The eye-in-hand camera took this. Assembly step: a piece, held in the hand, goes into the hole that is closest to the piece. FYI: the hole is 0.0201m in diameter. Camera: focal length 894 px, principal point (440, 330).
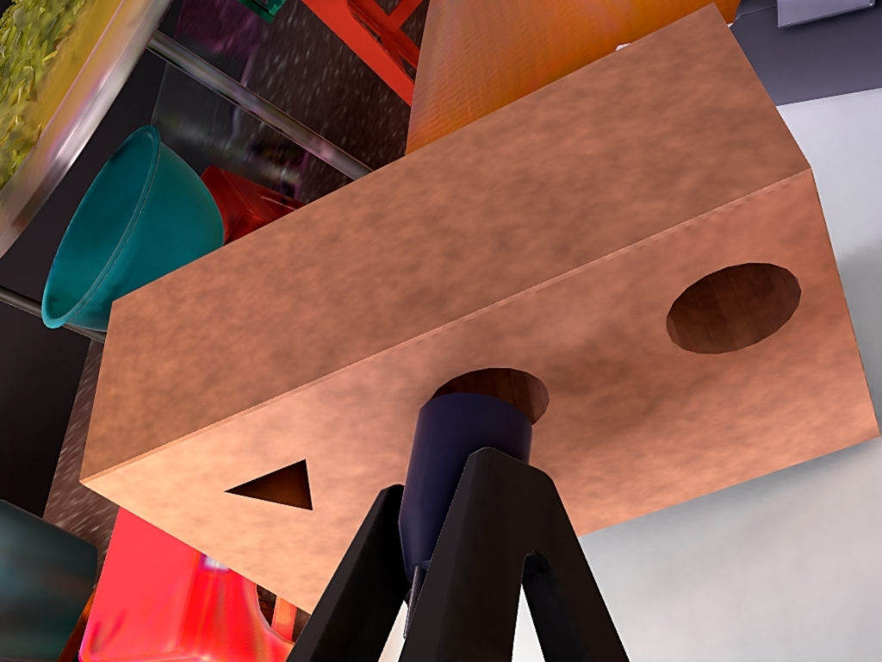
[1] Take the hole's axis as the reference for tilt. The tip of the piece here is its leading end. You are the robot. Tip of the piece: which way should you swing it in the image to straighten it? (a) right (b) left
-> b
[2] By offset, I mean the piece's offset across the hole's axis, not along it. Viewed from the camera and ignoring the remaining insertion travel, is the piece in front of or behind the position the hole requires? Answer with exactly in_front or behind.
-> in_front
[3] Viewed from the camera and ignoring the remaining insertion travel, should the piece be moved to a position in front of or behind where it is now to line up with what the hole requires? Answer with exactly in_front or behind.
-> behind
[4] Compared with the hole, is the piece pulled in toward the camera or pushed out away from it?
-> Pulled in
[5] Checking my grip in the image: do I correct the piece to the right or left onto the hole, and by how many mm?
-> Right, 2.7 mm
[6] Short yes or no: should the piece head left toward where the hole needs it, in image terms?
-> No
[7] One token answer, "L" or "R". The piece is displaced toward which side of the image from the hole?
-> L
